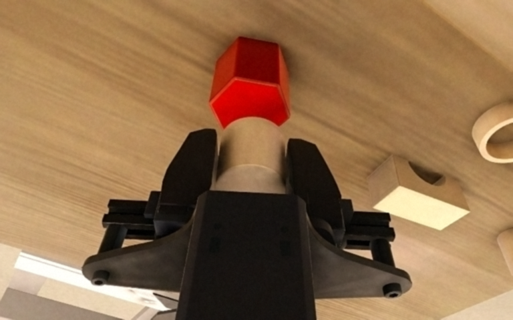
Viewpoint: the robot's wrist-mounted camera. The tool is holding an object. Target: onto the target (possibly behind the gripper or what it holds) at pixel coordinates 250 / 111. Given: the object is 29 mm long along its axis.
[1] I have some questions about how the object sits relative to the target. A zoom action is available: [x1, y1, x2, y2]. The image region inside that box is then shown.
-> [130, 0, 360, 230]
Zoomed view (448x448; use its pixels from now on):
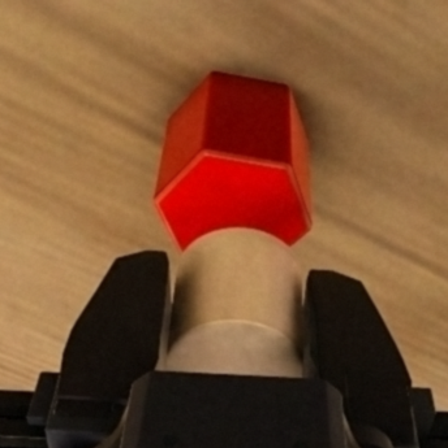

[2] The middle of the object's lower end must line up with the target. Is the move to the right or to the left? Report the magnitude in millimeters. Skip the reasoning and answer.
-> Left, 2.2 mm

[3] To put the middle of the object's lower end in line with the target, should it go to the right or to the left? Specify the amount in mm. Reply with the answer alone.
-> Left, 2.2 mm

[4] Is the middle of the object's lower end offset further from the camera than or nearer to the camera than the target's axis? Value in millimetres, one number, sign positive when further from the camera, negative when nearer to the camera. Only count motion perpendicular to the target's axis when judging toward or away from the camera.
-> -5.1

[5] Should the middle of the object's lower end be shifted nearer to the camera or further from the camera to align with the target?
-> Further

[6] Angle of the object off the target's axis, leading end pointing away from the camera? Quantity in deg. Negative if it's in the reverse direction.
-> +1

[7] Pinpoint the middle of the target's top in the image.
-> [233, 216]

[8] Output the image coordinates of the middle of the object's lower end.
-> [239, 273]

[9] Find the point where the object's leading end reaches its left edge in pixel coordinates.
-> [177, 269]

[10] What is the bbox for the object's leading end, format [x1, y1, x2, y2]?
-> [177, 225, 301, 316]

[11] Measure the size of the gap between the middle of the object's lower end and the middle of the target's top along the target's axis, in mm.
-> 26.8 mm

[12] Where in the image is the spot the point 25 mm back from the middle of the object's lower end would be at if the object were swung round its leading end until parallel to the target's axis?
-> [234, 355]

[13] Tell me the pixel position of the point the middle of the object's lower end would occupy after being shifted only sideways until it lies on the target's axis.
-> [228, 288]

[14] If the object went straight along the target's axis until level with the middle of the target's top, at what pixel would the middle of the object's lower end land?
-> [243, 201]
